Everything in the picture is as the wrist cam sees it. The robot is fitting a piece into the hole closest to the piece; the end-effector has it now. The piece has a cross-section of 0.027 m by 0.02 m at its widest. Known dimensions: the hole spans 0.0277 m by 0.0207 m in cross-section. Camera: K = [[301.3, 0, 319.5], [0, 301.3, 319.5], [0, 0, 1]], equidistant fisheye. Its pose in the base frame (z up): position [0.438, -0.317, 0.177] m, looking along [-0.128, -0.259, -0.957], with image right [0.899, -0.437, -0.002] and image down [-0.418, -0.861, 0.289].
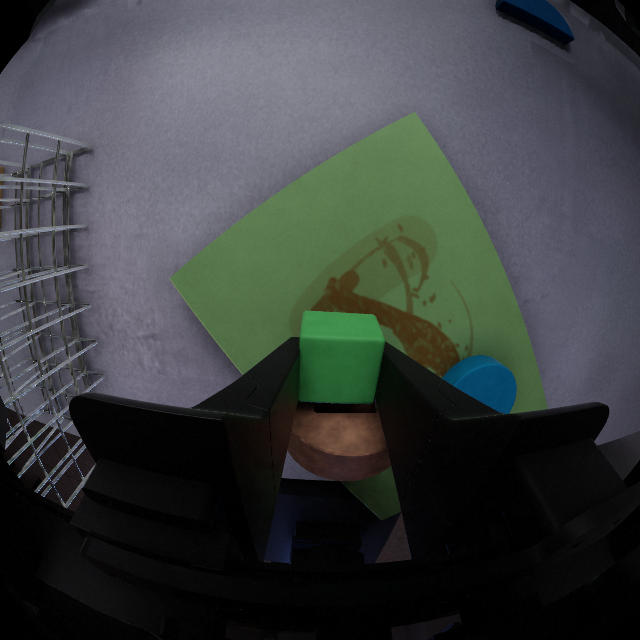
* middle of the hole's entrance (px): (348, 392)
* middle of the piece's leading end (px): (334, 387)
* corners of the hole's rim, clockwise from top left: (314, 374), (379, 374), (386, 412), (313, 412)
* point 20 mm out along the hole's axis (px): (353, 355)
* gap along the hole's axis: 6.2 mm
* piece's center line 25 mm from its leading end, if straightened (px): (339, 335)
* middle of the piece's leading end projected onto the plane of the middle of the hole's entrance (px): (334, 398)
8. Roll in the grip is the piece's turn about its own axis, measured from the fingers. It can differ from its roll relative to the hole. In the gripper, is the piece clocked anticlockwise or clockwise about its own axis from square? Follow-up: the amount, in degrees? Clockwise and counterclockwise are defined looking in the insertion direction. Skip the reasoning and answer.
clockwise, 1 degree
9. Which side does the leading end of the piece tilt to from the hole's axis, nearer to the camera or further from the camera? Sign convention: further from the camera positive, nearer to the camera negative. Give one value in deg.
-10
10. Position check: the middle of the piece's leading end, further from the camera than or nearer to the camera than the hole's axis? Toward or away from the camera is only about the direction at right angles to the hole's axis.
nearer
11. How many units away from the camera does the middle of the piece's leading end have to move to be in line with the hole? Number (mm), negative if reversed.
3.5
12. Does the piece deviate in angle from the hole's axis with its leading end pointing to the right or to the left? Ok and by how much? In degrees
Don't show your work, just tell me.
left, 1 degree
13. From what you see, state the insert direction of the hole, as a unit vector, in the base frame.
[-0.44, -0.85, -0.31]
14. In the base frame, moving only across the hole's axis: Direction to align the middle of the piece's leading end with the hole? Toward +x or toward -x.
+x
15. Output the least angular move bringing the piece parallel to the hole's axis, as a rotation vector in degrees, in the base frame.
[8, -5, 2]
